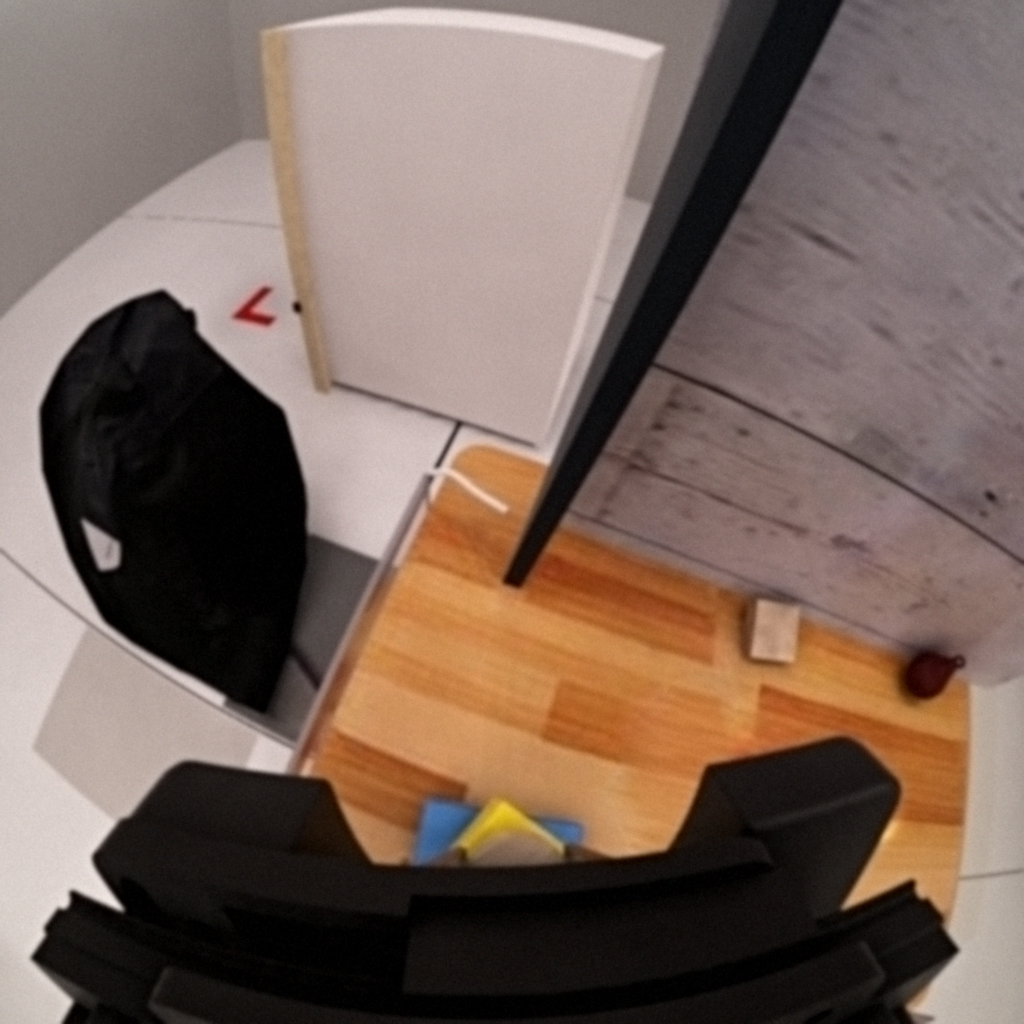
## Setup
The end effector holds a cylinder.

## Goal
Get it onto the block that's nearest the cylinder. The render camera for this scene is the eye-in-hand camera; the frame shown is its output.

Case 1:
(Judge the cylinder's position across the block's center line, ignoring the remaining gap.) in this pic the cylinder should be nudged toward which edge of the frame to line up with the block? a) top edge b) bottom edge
a
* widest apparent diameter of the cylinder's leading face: 96 px
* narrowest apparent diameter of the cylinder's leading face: 86 px
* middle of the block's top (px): [512, 861]
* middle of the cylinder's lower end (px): [515, 872]
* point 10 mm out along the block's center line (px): [516, 866]
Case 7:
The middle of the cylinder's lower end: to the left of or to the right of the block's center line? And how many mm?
right, 0.4 mm
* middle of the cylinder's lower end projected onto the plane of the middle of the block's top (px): [513, 869]
